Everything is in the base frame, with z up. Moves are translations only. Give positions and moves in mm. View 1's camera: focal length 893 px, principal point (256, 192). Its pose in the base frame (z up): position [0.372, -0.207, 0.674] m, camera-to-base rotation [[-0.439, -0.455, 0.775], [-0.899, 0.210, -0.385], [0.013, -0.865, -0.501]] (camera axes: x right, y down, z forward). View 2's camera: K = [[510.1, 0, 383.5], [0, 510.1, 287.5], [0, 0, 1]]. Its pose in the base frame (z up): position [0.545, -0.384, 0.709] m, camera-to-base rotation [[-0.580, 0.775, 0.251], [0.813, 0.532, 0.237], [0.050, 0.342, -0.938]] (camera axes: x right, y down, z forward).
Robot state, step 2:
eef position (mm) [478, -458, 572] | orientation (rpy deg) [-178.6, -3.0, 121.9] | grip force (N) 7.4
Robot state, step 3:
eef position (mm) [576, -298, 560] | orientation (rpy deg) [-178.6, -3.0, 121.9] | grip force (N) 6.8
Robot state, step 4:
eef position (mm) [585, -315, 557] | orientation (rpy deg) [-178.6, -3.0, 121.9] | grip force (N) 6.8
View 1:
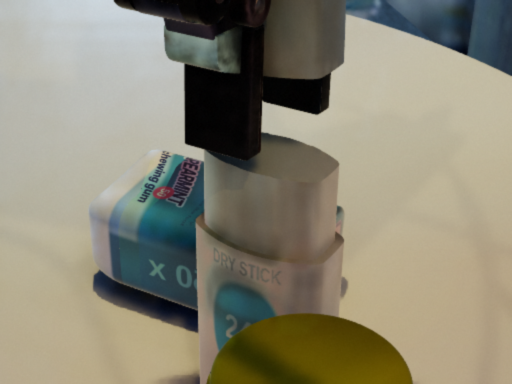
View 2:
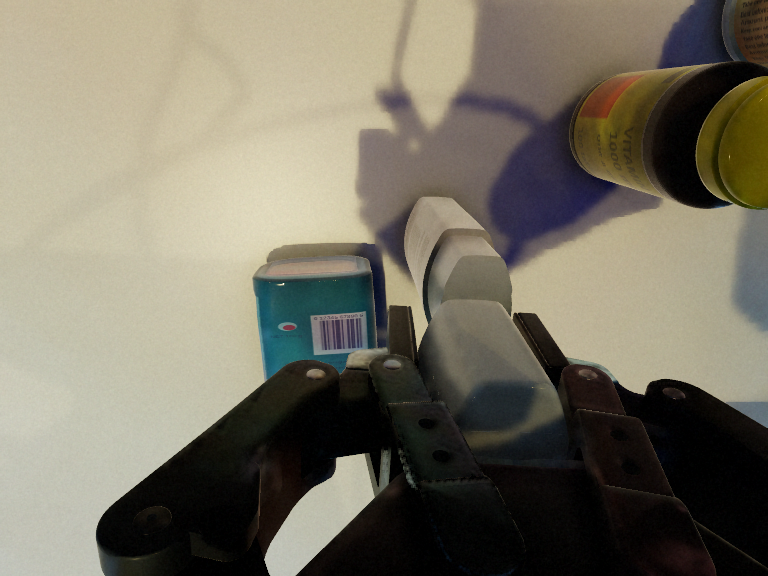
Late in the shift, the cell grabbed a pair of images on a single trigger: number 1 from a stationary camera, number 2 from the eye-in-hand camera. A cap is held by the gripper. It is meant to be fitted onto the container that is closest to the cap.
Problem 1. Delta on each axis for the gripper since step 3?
[9, -17, -3]
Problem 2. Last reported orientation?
[-178.6, -3.0, 121.9]
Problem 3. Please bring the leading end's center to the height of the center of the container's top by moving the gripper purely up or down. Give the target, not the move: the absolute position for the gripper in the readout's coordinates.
[585, -315, 531]
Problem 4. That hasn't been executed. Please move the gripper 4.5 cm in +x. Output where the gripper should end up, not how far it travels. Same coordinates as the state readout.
[630, -315, 557]
